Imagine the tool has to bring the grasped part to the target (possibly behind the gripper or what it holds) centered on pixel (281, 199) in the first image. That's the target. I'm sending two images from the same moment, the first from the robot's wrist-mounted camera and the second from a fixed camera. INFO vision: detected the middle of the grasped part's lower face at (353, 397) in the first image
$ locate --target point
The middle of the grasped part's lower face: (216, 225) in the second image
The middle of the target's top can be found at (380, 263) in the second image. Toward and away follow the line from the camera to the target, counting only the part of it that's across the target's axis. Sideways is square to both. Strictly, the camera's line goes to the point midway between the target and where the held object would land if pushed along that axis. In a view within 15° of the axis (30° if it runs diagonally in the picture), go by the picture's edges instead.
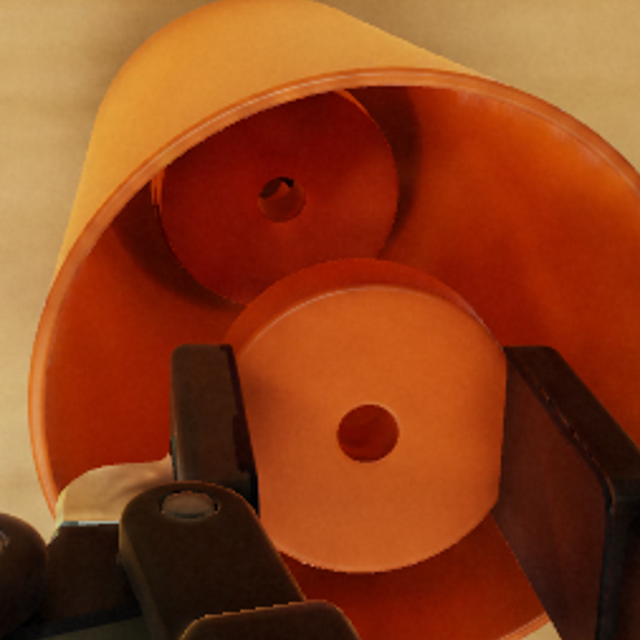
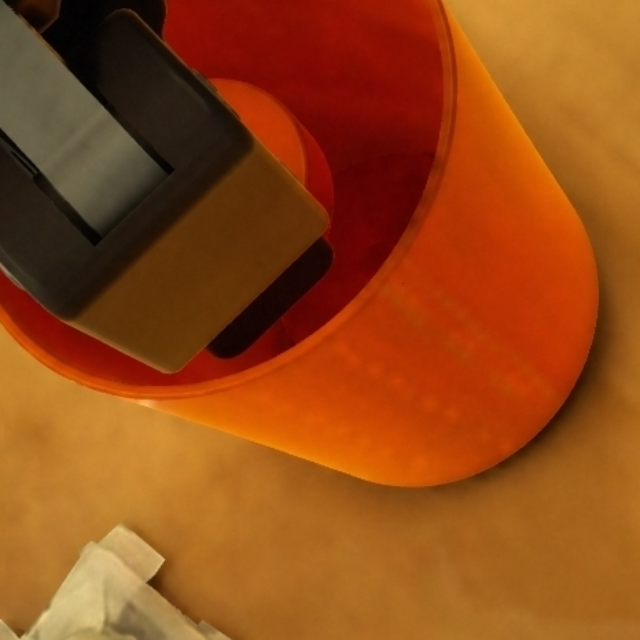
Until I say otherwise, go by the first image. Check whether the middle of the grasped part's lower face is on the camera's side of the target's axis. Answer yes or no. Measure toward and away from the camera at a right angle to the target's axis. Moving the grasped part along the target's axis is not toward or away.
No
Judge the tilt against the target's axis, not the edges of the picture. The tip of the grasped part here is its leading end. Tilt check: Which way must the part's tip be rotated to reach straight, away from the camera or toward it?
The tip must be rotated 5° toward the camera.
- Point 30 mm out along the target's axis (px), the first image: (318, 279)
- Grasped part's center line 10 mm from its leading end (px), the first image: (368, 432)
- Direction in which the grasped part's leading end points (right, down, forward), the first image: [-0.03, -0.20, 0.98]
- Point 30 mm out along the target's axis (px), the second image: (297, 196)
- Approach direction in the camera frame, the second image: [0.40, 0.31, 0.86]
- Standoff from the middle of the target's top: 43.4 mm
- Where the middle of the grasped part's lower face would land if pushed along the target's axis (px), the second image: (344, 318)
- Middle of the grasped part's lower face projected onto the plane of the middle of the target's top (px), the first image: (292, 259)
